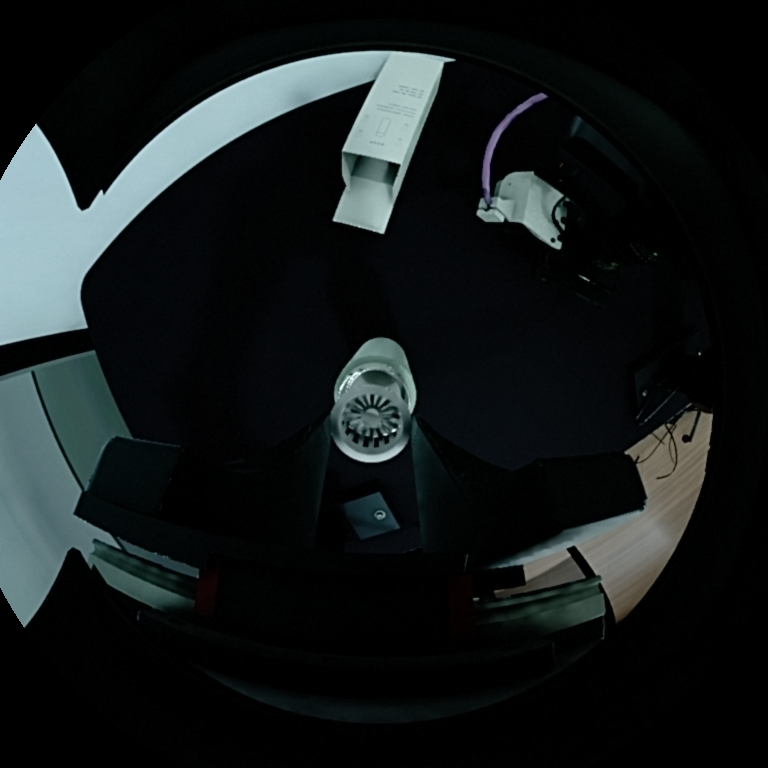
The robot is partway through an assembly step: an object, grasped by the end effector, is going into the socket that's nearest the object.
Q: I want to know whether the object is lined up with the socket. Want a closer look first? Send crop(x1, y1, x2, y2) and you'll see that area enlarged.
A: crop(310, 330, 460, 480)
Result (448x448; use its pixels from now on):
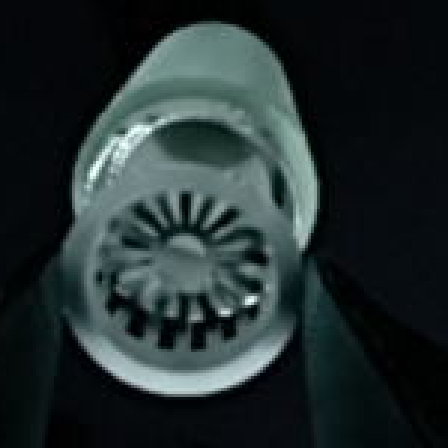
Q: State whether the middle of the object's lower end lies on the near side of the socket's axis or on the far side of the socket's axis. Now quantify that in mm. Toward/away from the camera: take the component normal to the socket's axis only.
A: near side, 4.8 mm
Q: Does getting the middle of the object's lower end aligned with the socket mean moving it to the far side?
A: yes
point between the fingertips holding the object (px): (180, 242)
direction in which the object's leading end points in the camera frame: [0.00, -0.23, 0.97]
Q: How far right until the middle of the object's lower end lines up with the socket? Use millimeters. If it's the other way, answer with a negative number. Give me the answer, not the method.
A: -0.4
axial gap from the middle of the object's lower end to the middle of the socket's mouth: 35.9 mm
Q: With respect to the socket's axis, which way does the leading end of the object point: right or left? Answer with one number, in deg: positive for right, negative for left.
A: -1
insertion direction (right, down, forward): [0.02, -0.24, 0.97]
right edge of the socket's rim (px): (292, 237)
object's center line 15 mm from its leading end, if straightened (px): (179, 282)
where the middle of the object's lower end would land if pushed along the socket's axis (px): (194, 199)
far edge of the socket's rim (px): (172, 313)
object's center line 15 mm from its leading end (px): (181, 281)
